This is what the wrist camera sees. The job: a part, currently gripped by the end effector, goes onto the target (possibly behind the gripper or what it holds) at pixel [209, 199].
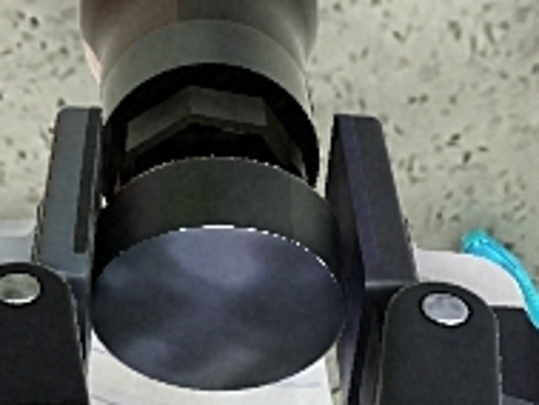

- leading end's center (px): (216, 242)
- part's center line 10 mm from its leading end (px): (216, 301)
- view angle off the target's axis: 30.5 degrees
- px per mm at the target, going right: 7.2
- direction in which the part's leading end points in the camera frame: [0.04, -0.67, 0.74]
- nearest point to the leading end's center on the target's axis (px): (212, 242)
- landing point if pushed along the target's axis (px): (213, 199)
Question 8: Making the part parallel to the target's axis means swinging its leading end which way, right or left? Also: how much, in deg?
left, 2.8 degrees
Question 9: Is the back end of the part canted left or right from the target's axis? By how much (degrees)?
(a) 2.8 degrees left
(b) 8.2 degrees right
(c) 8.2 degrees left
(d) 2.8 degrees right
a
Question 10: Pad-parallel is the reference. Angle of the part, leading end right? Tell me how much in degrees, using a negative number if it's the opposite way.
0.4
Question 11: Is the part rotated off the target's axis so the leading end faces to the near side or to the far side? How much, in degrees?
near side, 15.0 degrees
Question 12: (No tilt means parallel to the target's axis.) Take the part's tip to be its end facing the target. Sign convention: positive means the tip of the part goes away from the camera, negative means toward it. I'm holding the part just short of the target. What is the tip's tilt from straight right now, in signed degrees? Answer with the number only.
-15.0
